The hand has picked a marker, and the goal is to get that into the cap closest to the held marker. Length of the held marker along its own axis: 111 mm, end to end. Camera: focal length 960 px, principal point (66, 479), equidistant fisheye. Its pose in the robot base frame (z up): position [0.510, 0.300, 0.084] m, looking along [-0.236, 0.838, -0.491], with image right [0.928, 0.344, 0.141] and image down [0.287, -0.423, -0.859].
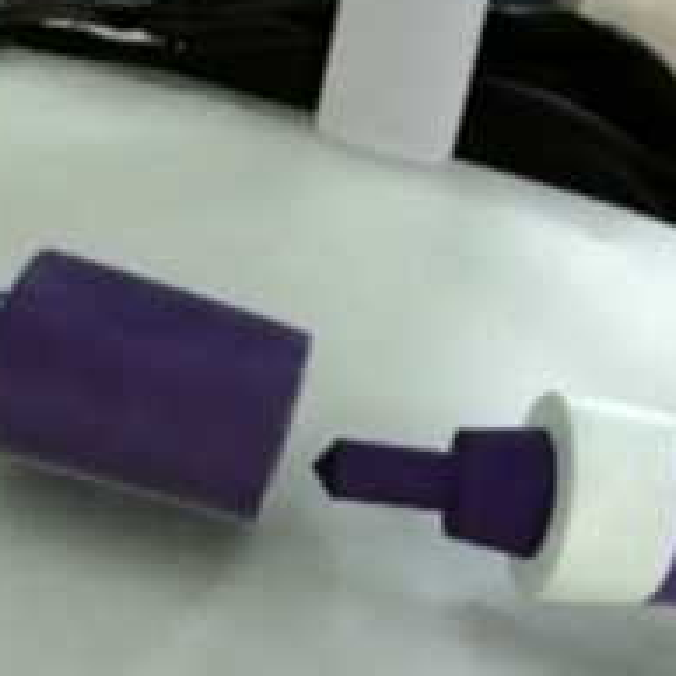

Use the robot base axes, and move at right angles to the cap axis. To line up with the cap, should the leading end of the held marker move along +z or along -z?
+z
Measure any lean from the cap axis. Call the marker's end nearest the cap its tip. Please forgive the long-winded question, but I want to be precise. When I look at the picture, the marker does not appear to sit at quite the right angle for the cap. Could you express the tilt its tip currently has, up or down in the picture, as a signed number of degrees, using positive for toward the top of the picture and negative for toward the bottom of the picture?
-10°
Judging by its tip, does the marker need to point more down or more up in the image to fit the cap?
up
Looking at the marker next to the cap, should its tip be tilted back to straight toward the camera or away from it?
Its tip should be tilted back away from the camera.
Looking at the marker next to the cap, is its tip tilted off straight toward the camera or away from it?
Its tip is tilted off toward the camera.
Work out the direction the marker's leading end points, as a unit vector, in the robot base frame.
[-0.98, -0.15, -0.11]
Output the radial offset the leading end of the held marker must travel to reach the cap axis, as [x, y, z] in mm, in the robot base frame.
[0.0, 3.6, 0.8]
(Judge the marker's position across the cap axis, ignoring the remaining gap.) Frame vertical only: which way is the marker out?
Toward the bottom
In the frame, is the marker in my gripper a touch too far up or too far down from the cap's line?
down
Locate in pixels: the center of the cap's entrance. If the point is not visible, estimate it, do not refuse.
(287, 429)
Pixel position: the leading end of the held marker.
(309, 465)
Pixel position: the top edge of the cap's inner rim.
(306, 364)
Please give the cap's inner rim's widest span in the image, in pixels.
135 px
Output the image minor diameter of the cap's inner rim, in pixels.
4 px
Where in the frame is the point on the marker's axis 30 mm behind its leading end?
(651, 508)
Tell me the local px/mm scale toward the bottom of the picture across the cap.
12.1
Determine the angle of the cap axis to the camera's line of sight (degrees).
88°
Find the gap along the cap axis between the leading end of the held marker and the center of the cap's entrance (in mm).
3 mm
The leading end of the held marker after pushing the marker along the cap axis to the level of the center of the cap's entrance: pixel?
(278, 455)
